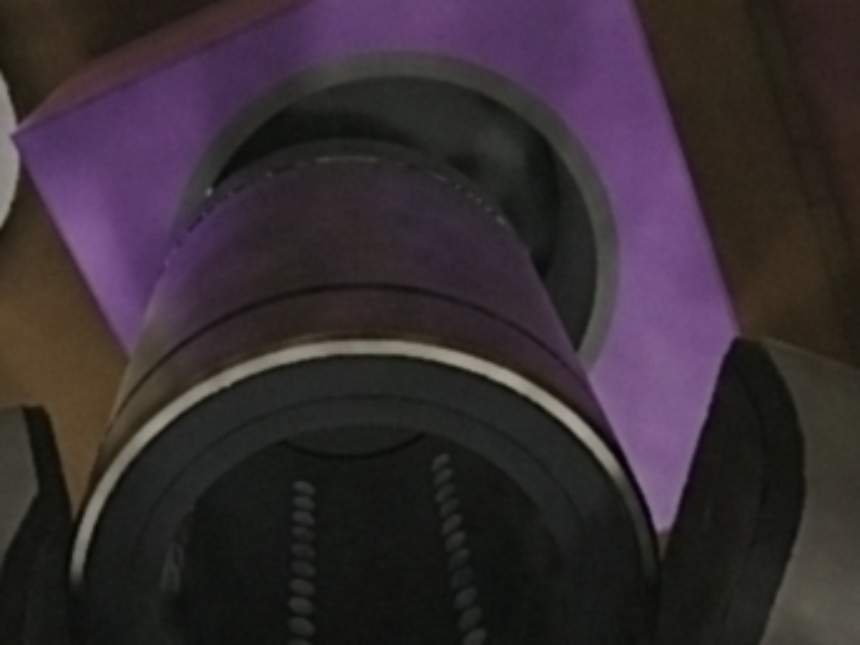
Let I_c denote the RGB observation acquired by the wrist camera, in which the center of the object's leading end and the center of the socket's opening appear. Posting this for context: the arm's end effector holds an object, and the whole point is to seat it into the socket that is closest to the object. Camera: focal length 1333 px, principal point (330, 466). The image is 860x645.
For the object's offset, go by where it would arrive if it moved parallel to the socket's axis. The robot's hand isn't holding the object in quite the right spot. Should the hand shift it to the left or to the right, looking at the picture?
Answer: It should shift it to the right.
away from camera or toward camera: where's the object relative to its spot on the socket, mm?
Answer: away from camera, 5 mm
